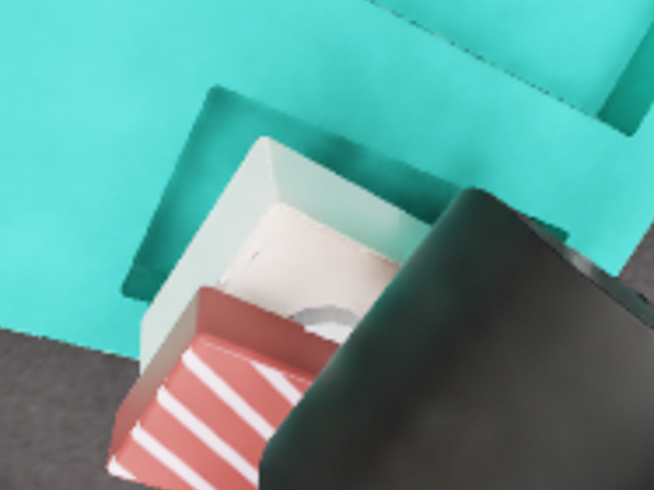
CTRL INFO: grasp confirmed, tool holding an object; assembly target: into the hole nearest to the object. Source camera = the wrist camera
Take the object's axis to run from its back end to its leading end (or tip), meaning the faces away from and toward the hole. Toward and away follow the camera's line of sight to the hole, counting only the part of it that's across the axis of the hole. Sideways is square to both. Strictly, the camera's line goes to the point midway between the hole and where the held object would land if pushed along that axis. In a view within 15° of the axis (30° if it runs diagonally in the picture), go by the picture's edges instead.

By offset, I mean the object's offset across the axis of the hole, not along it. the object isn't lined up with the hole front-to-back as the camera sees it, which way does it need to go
forward, toward the camera

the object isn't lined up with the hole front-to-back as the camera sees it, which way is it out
back, away from the camera

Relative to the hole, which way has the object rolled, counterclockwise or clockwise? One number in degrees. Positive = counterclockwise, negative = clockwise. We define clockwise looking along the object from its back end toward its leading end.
-6

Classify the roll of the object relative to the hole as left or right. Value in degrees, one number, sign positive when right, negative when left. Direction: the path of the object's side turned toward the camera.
+6

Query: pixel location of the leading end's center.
(392, 317)

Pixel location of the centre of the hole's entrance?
(364, 261)

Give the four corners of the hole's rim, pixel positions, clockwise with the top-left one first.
(212, 82), (572, 233), (474, 390), (116, 294)

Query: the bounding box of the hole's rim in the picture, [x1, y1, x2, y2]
[116, 82, 572, 390]

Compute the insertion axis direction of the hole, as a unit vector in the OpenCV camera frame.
[-0.30, -0.42, 0.86]

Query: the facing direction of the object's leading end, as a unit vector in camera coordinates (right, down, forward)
[-0.19, -0.48, 0.86]

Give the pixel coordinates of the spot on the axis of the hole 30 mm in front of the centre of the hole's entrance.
(423, 363)

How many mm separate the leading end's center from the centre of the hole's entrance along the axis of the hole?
12.0 mm

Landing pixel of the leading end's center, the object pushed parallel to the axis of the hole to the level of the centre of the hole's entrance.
(371, 280)
